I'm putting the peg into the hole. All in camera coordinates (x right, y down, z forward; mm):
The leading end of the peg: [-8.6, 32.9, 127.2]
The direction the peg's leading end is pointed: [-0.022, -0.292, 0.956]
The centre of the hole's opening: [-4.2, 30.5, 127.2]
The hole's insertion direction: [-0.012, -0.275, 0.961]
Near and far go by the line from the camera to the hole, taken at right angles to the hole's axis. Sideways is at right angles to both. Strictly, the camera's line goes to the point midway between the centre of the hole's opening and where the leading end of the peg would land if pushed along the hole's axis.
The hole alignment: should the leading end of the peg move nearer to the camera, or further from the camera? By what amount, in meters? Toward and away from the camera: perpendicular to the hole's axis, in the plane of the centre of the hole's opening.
0.003 m nearer

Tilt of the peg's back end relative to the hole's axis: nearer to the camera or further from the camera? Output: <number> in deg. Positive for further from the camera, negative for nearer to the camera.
+1

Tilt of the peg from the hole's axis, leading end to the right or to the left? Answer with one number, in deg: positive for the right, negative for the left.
-1

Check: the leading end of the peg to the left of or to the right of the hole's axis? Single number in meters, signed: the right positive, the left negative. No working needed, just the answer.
-0.004
